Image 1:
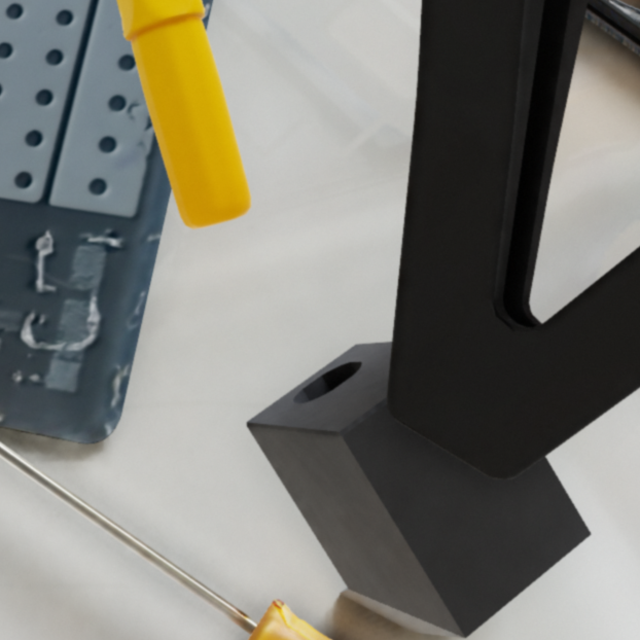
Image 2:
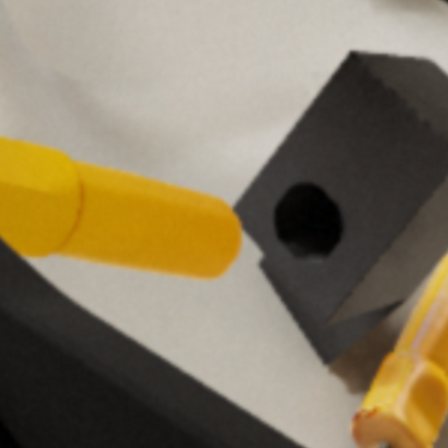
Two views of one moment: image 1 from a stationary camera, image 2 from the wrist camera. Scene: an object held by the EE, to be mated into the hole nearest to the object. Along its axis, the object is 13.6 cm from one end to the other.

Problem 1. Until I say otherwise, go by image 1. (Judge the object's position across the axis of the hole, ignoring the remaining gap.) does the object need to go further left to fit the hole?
no

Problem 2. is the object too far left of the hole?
yes

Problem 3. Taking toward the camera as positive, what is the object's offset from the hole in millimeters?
3 mm

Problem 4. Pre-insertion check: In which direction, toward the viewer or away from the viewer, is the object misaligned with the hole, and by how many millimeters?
Toward the viewer, 3 mm

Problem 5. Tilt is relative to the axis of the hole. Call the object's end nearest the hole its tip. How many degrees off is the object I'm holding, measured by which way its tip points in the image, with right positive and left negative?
-16°

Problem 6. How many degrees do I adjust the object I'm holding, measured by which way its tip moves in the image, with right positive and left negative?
16°

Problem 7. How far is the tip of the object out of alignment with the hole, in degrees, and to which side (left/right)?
16 degrees, left

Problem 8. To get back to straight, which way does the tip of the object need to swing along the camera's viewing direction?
Away from the camera

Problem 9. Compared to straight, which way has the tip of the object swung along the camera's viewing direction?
Toward the camera

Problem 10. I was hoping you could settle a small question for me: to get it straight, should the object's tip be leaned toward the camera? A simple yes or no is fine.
No
